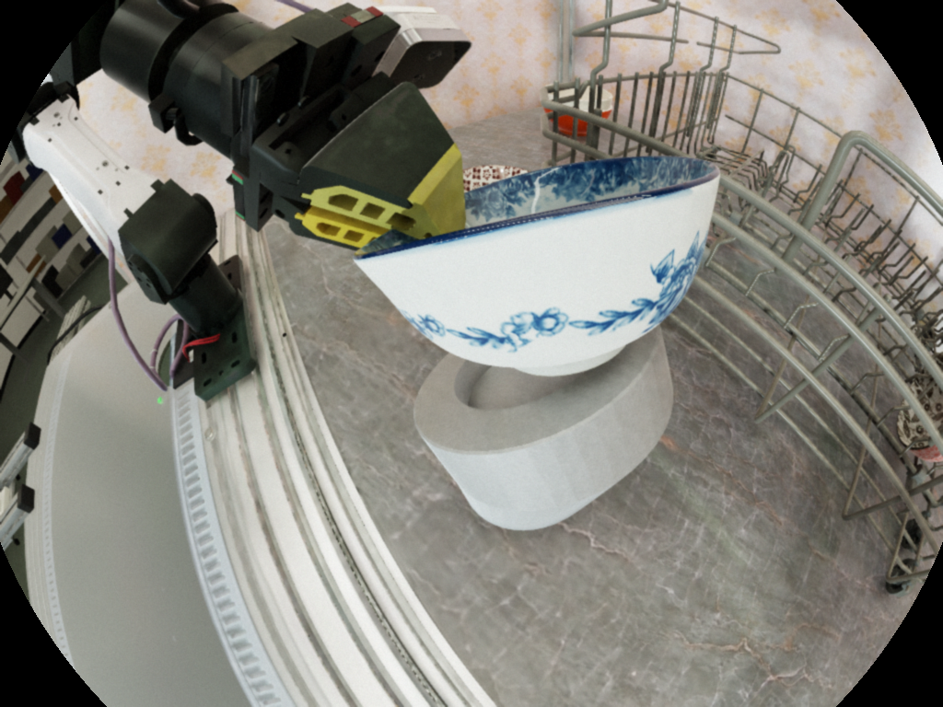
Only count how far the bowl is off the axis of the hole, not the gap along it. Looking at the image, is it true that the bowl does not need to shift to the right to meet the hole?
Yes
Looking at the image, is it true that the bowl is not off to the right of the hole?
No
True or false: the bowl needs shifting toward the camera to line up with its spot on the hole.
False
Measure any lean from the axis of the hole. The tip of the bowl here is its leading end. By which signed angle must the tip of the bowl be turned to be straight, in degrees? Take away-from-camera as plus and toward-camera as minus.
-4°
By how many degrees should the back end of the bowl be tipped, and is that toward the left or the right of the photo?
8°, toward the left.
